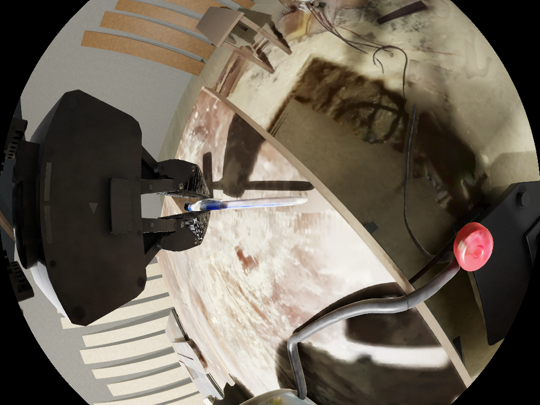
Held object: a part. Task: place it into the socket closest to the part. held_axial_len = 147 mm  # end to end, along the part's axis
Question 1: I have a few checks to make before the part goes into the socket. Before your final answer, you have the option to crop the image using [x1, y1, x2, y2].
[150, 160, 250, 260]
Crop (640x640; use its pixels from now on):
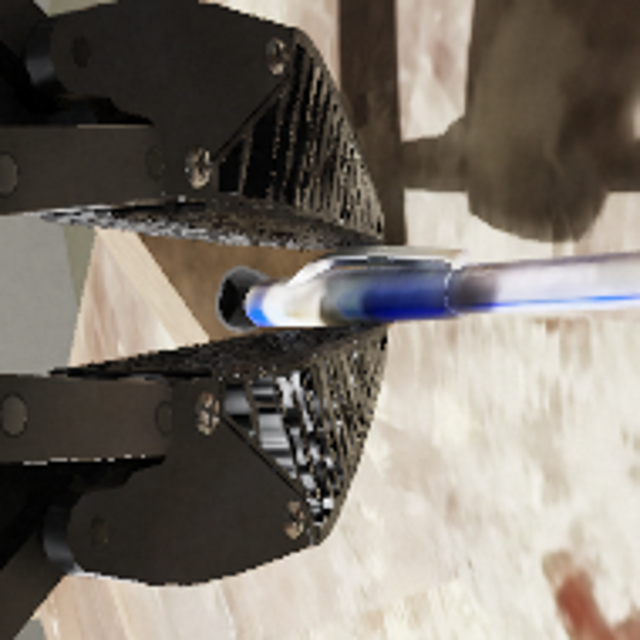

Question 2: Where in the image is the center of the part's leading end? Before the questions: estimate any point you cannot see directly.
(260, 302)

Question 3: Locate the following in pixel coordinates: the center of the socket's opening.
(246, 300)

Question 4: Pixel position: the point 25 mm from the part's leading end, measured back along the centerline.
(334, 298)

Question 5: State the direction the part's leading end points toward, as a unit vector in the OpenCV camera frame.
[-0.83, 0.05, 0.56]

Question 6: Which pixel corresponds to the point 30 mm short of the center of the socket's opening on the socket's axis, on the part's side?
(312, 298)

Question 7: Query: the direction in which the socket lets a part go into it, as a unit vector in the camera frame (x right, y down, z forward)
[-0.73, 0.03, 0.68]

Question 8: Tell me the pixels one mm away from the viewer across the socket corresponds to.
4.8

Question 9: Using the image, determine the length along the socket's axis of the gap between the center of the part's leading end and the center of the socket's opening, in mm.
1.5

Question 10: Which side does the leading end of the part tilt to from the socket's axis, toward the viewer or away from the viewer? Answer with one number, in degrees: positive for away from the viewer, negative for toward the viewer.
-9

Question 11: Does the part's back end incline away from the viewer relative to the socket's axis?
Yes

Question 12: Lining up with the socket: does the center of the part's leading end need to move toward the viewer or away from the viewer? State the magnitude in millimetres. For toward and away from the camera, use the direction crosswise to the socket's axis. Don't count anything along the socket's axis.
2.3 mm toward

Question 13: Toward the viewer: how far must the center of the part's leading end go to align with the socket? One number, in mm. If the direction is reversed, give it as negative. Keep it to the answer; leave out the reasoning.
2.3

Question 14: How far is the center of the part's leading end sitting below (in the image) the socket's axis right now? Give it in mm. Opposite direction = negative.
0.3
